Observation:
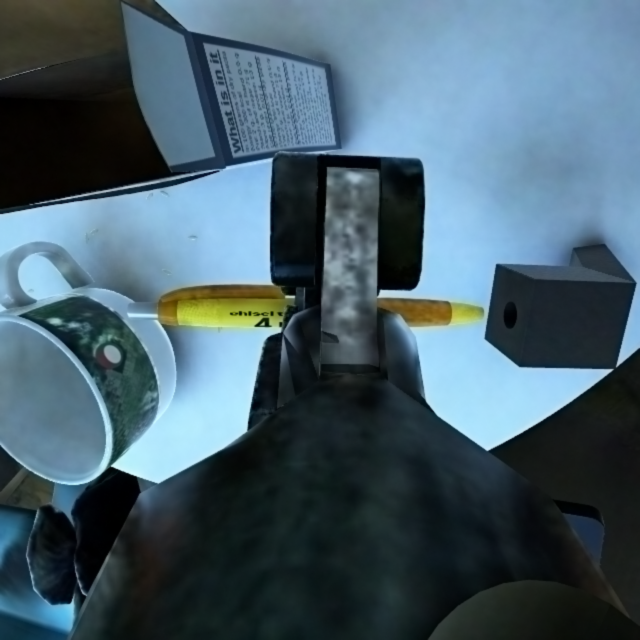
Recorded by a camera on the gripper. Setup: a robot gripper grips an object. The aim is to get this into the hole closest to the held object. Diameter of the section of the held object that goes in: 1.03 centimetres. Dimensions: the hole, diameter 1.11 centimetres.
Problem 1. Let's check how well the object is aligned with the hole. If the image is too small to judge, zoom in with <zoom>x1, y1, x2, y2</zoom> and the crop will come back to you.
<zoom>390, 230, 570, 410</zoom>
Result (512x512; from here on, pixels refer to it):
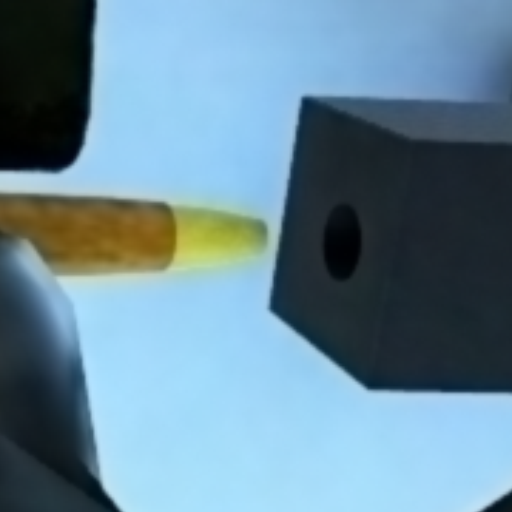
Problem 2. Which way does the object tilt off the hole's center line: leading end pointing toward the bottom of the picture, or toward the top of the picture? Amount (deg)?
up, 1°
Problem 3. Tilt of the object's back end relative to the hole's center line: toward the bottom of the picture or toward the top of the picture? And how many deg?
down, 1°
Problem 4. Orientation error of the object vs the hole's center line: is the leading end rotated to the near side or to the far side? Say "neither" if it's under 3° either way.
neither
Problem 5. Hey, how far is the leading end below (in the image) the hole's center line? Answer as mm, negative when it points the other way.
-0.4
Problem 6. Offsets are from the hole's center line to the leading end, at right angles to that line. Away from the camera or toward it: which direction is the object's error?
Away from the camera.
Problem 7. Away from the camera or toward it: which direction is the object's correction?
Toward the camera.
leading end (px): (263, 237)
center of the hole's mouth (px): (341, 242)
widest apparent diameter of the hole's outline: 79 px
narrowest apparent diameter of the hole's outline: 38 px
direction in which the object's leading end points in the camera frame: [1.00, 0.00, 0.09]
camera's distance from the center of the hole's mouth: 20.4 cm
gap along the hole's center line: 9.7 mm
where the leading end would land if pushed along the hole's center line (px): (329, 239)
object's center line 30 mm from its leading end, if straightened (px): (57, 231)
